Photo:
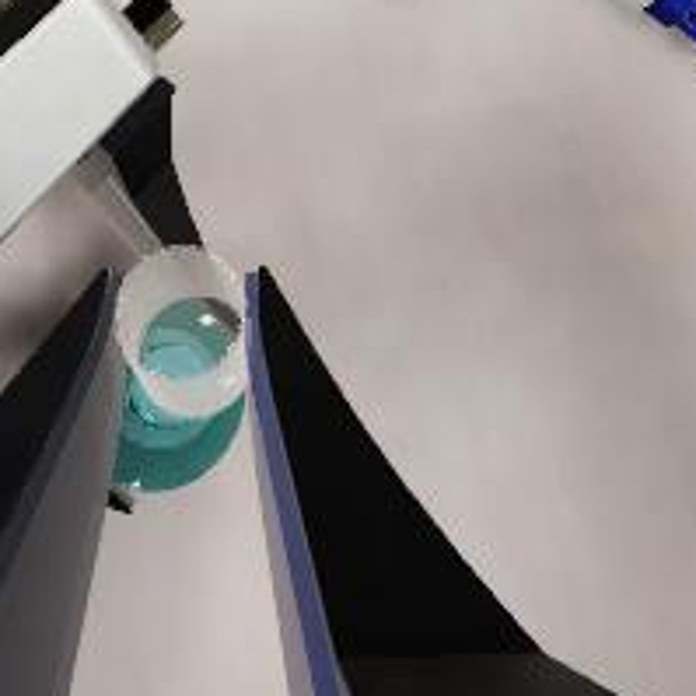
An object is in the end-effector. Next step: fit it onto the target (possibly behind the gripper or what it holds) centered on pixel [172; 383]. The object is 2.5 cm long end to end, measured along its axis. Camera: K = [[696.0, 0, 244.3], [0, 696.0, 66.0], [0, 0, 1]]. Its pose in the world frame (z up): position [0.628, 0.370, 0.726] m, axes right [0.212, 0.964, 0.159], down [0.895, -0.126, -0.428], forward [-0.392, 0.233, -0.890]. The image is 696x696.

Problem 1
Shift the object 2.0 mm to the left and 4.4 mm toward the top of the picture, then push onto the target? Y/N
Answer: No. That move goes the wrong way. Swing the object's tail end 11° to the right and 10° toward the bottom of the picture, pivoting on its leading end. Shift the object 2.0 mm to the left and 4.4 mm toward the bottom of the picture. Then guide it straight on.

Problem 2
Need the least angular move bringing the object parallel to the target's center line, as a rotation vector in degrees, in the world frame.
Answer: [-9, 12, 0]

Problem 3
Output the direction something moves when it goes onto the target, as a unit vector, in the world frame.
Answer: [0.00, 0.00, -1.00]

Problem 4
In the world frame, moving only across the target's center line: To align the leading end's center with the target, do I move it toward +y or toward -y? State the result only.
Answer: -y

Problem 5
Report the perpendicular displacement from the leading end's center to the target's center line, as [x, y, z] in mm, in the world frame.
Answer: [3.9, -2.9, 0.0]

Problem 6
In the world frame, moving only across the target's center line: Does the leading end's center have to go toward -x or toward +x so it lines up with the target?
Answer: +x
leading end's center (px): (195,352)
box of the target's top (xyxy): [136, 344, 208, 424]
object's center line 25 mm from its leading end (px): (179,308)
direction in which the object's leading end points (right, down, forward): [0.03, 0.58, 0.81]
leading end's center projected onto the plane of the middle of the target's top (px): (183,359)
